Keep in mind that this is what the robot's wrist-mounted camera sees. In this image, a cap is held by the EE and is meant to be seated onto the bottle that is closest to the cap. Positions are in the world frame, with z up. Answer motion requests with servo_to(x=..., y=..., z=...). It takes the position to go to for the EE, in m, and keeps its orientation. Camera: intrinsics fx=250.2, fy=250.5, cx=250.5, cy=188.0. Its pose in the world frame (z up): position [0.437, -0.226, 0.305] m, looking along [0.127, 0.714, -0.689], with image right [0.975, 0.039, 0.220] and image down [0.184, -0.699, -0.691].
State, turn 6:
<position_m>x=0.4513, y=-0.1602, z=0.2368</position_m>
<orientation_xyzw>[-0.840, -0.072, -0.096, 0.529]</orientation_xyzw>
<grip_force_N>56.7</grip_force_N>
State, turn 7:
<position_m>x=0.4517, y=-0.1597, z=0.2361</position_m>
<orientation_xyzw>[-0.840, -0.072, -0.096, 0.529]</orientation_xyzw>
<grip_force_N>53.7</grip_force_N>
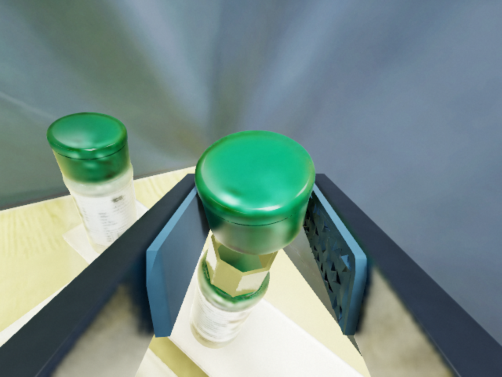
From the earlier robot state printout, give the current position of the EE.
x=0.4517, y=-0.1597, z=0.2361

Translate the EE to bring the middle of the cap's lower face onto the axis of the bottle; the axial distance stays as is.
servo_to(x=0.4522, y=-0.1601, z=0.2361)

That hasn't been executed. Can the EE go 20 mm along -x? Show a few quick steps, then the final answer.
Now at x=0.4517, y=-0.1597, z=0.2361
Move by x=-0.0200, y=0.0000, z=0.0000
x: 0.4517 - 0.0200 = 0.4317
y: -0.1597 + 0.0000 = -0.1597
z: 0.2361 + 0.0000 = 0.2361
=> servo_to(x=0.4317, y=-0.1597, z=0.2361)
